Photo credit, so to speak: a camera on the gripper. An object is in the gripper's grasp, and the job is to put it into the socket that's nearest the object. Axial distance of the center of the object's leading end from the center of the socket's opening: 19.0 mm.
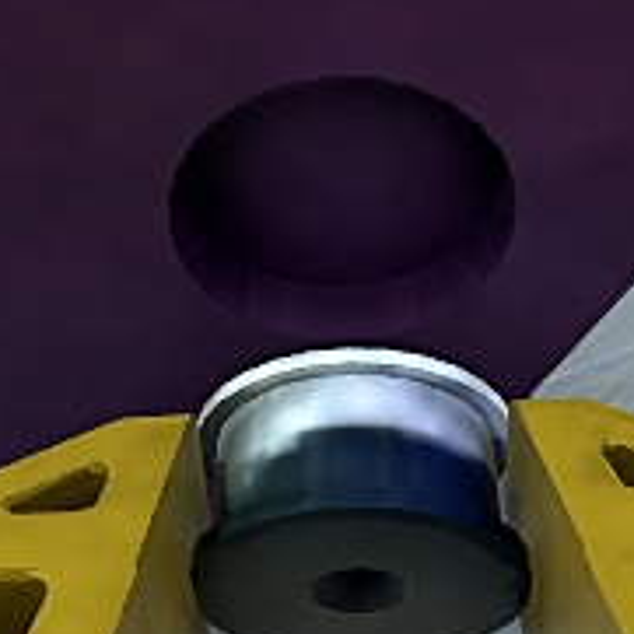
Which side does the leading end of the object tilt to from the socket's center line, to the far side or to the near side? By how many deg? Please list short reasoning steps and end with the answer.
Leading end at (353, 438)
10 mm back along its center line: (358, 579)
If it were straight, that would be at (360, 565)
The difference has a component of 15.7 px to the far side
At about 9.57 px/mm, that's 15.7 / 9.57 = 1.6 mm
Its rear end leans asin(1.6 / 10) = 9° that way, so its leading end points to the near side
Final answer: 9° to the near side
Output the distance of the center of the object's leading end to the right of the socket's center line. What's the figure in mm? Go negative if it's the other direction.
0.1
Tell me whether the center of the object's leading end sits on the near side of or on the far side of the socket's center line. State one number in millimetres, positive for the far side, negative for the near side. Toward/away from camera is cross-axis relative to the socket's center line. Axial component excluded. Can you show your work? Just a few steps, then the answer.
Leading end at (353, 438), socket at (341, 218)
Gap along the axis ≈ 19.0 mm
Pushed straight in, it lands at (344, 250)
Its miss has a component of 32.2 px to the far side
Scale that way ≈ 9.3 px/mm
Offset = 32.2 / 9.3 = 3.5 mm
Final answer: 3.5
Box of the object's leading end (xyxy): [196, 348, 513, 514]
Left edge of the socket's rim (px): (168, 225)
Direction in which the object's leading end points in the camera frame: [0.02, -0.69, 0.73]
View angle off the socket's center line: 41°
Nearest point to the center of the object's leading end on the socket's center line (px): (351, 404)
